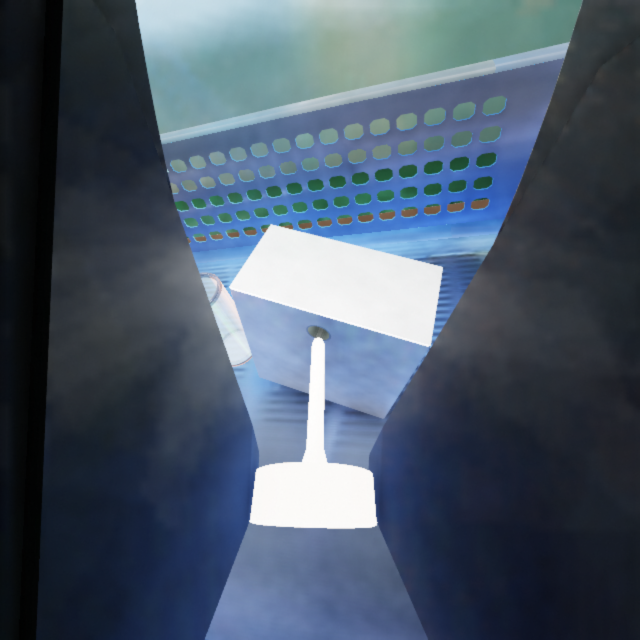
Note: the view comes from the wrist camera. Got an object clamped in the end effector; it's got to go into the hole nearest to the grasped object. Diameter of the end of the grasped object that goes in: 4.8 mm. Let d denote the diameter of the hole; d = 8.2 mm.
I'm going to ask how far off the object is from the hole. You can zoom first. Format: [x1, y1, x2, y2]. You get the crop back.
[230, 290, 360, 420]
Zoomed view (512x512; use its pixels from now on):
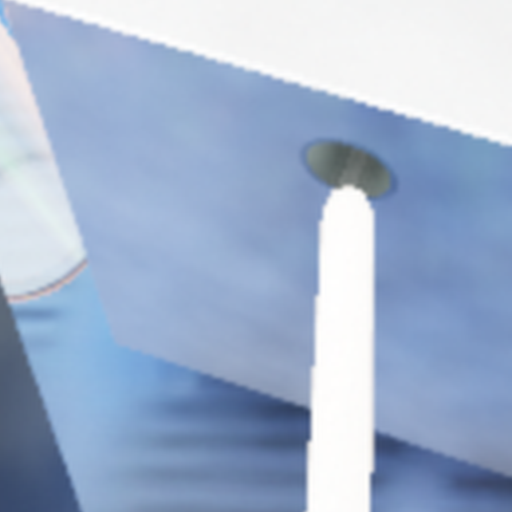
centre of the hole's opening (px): (348, 170)
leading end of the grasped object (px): (348, 197)
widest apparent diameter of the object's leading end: 45 px
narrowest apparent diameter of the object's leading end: 24 px
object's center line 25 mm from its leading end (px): (340, 457)
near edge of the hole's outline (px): (357, 148)
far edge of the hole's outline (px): (340, 190)
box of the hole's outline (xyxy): [306, 142, 391, 196]
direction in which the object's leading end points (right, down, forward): [0.02, -0.81, 0.58]
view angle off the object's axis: 58°

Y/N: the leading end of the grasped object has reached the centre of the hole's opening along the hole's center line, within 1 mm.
yes
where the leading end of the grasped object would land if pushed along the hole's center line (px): (350, 191)

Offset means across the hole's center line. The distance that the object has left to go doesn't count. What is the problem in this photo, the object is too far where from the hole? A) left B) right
B

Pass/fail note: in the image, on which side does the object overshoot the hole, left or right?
Right

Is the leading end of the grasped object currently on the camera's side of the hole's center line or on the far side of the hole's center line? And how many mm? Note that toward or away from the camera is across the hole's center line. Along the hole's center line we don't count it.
far side, 3.5 mm

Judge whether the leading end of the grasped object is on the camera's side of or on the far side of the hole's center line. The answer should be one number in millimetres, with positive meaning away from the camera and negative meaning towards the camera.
+3.5

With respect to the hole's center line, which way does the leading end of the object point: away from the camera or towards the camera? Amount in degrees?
away, 4°
